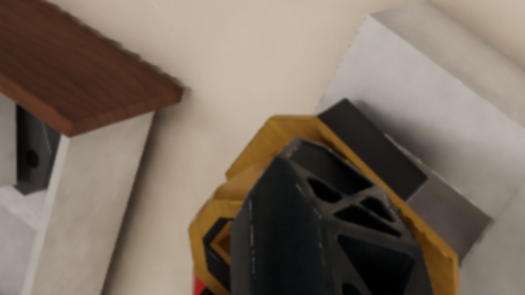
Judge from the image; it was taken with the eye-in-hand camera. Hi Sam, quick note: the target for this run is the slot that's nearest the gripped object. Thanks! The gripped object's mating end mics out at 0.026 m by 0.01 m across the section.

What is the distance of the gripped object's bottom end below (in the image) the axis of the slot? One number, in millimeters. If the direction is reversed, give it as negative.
-11.3

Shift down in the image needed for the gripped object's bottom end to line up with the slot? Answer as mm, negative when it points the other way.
11.3

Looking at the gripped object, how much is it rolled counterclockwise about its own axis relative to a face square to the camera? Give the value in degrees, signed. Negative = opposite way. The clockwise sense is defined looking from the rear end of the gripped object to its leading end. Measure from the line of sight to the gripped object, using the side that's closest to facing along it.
8.4

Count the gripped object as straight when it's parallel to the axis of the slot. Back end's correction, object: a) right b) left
b

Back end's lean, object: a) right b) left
a

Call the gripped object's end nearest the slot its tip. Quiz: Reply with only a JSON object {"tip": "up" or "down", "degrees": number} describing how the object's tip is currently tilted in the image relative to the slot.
{"tip": "up", "degrees": 3.3}

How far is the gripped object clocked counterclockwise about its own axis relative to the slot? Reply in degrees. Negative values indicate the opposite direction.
-9.7

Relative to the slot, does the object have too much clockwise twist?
Yes.

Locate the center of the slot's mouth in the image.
(423, 200)

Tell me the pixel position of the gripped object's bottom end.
(375, 150)

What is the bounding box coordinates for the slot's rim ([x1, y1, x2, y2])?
[357, 136, 494, 266]

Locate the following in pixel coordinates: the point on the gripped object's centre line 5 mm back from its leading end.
(366, 157)

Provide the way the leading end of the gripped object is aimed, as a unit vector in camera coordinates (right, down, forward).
[0.41, -0.27, 0.87]

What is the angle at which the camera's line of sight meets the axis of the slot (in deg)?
29.5°

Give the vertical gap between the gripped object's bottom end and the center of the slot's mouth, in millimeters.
3.9 mm

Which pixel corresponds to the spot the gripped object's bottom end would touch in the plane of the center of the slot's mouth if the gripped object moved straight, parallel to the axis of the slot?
(382, 146)
